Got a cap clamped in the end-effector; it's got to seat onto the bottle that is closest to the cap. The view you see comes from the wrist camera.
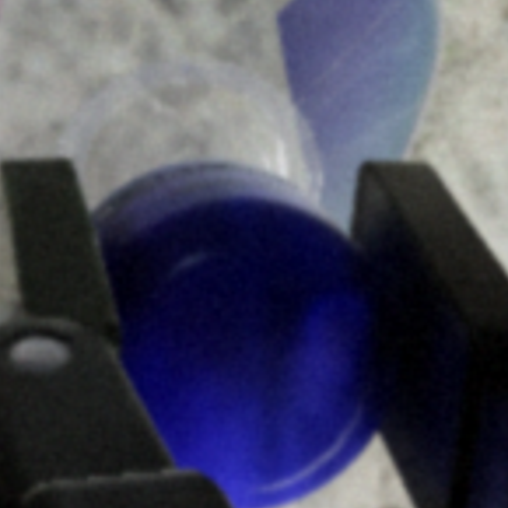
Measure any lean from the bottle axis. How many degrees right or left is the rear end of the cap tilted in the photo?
9° right.

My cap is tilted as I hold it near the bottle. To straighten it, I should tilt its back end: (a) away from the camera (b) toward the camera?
a

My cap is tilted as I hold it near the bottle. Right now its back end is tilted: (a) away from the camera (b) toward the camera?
b

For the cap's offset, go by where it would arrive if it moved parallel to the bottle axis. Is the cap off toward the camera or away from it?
toward

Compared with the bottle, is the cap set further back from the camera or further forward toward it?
Further forward

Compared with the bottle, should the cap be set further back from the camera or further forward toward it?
Further back

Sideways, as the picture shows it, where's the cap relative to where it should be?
Too far right

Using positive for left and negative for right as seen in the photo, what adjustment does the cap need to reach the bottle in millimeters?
+1 mm
